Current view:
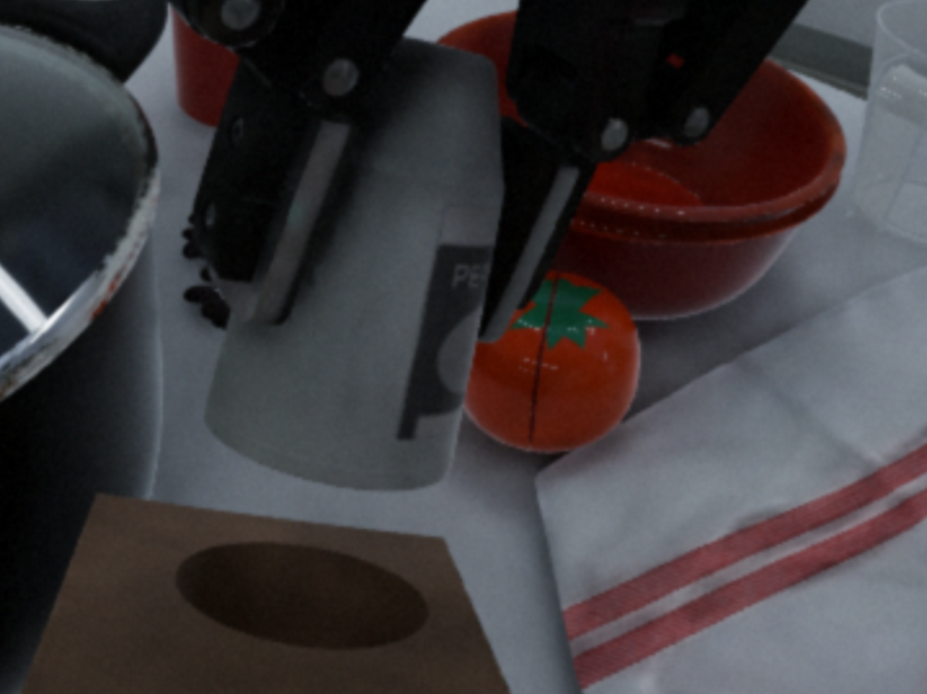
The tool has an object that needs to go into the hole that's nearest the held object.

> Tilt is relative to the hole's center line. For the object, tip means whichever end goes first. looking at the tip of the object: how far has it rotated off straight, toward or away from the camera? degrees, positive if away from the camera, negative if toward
+3°

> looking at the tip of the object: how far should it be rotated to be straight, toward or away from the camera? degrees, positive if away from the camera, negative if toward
-3°

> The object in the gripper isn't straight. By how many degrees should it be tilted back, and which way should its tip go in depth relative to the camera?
3°, tip toward the camera

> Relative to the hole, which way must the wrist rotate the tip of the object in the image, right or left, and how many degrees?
Right, 4 degrees
